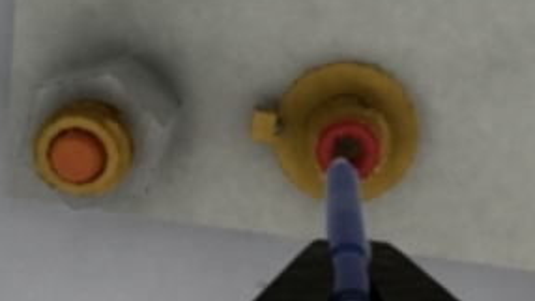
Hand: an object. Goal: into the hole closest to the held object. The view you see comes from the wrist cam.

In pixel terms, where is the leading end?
[340, 164]
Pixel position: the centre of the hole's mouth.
[348, 152]
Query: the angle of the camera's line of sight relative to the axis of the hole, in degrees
16
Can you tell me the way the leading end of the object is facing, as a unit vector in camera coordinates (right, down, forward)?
[-0.02, -0.29, 0.96]
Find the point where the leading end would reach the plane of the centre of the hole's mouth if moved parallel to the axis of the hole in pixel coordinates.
[337, 135]
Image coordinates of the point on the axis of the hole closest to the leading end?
[352, 183]
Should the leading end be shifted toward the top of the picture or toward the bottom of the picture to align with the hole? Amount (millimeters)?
4.8 mm down
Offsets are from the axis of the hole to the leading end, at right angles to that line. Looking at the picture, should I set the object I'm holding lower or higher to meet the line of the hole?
lower
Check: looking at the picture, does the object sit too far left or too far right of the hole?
Too far left
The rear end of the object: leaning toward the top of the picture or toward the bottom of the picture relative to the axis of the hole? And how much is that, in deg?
1 deg down
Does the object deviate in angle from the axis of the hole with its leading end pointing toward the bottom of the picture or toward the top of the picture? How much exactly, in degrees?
1 deg up
